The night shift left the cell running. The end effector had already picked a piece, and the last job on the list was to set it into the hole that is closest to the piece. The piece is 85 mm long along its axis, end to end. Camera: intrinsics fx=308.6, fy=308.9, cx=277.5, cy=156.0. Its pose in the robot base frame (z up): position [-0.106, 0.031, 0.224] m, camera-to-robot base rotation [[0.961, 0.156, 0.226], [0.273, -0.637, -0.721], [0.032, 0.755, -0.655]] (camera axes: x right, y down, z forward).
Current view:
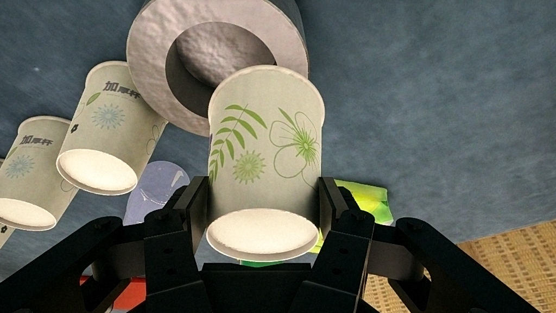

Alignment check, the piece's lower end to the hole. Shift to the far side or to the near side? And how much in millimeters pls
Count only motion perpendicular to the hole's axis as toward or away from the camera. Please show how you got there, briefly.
Leading end at (264, 115), hole at (221, 78)
Gap along the axis ≈ 25.1 mm
Pushed straight in, it lands at (264, 91)
Its miss has a component of 8.8 px to the far side
Scale that way ≈ 1.21 px/mm
Offset = 8.8 / 1.21 = 7.3 mm
=> 7.3 mm to the near side
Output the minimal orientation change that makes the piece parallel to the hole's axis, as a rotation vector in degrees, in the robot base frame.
[0, 1, 0]
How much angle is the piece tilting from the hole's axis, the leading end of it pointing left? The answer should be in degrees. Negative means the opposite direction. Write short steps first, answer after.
Leading end at (264, 115)
50 mm back along its center line: (262, 177)
If it were straight, that would be at (265, 177)
The difference has a component of 2.4 px left
At about 1.86 px/mm, that's 2.4 / 1.86 = 1.3 mm
Its rear end leans asin(1.3 / 50) = 1° that way, so its leading end points right
=> -1
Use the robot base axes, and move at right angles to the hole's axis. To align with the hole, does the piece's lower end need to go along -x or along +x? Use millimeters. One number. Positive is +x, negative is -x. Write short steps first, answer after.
Move right ≈ -30.0 mm, along [0.99, 0.14, 0.00]
Move to the far side ≈ -7.3 mm, along [0.14, -0.99, 0.00]
x: -30.0 × 0.99 + -7.3 × 0.14 = -30.7 mm
=> -30.7
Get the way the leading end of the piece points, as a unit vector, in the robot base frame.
[0.03, 0.01, -1.00]
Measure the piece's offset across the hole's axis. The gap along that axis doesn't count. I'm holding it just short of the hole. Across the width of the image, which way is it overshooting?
To the right.
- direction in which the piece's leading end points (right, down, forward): [-0.01, -0.75, 0.66]
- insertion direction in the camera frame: [-0.03, -0.76, 0.65]
